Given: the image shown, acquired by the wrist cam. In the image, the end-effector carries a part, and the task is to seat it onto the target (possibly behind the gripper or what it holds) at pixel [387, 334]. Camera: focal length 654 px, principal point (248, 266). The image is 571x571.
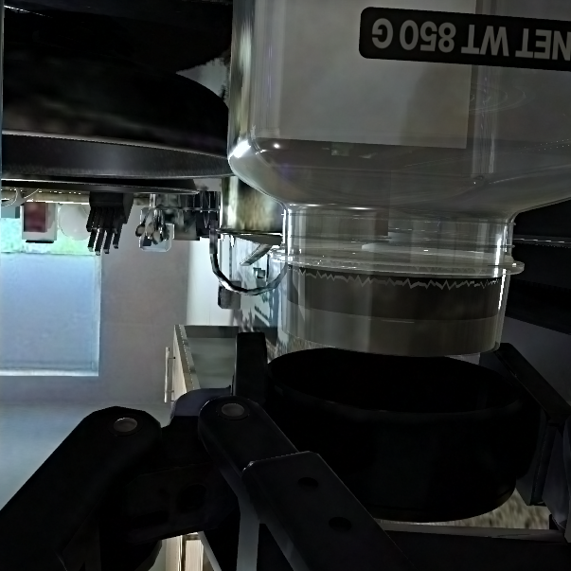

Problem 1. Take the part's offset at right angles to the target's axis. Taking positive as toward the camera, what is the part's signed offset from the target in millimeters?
+7.8 mm

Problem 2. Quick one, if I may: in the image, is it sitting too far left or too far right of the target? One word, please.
right

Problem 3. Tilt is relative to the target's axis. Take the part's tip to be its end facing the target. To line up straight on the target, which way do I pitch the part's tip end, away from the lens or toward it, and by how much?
Away from the lens, 2°

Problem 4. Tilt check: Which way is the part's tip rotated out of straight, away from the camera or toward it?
The tip is rotated 2° toward the camera.
